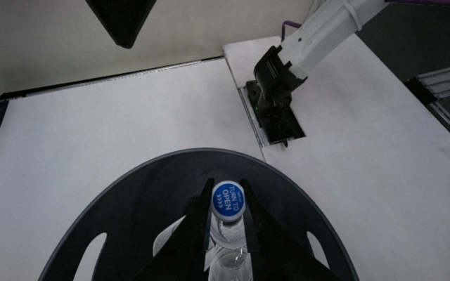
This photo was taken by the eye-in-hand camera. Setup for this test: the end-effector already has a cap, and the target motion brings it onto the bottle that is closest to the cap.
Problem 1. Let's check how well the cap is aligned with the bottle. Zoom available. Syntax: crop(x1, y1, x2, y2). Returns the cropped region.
crop(180, 140, 300, 260)
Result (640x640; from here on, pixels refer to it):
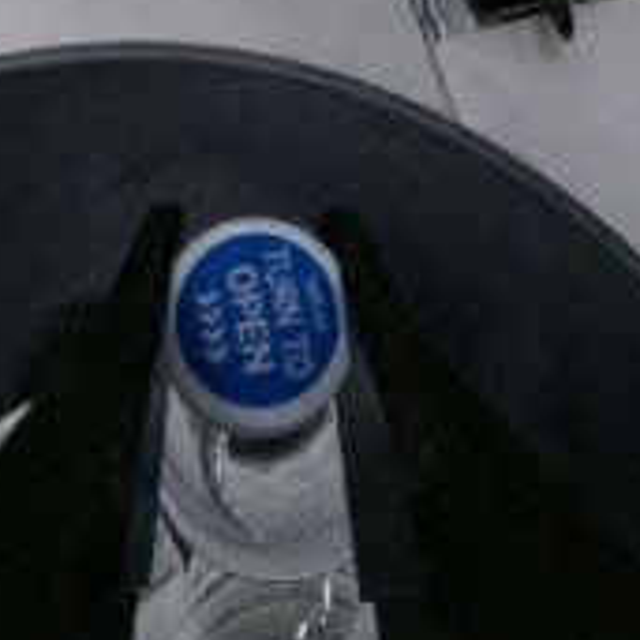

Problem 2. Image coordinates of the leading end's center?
(254, 332)

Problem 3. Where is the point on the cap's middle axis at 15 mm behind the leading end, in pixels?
(257, 317)

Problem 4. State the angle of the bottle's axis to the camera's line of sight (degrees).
9 degrees

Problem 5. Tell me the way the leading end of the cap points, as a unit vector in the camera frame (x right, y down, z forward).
[-0.02, 0.52, 0.85]

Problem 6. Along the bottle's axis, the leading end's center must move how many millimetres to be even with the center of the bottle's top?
Hard to tell when looking along the axis: probably 0 to 14 mm. A side view would settle it.

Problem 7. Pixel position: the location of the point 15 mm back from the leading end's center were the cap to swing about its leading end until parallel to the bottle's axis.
(256, 334)

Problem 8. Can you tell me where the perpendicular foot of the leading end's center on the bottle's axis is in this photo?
(292, 465)

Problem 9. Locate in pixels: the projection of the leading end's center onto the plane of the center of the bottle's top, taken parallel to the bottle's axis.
(253, 331)

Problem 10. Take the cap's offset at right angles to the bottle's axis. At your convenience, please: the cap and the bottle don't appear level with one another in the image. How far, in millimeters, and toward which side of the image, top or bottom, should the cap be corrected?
Toward the bottom, 19 mm

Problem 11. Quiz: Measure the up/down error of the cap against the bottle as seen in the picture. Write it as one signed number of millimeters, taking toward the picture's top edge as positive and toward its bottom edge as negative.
+19 mm

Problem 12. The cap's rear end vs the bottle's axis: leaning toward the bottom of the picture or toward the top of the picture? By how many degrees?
up, 9 degrees

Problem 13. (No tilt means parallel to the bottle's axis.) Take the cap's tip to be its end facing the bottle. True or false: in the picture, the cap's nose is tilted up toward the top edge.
False

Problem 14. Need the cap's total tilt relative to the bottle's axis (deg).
9 degrees

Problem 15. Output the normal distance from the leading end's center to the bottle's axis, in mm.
20 mm
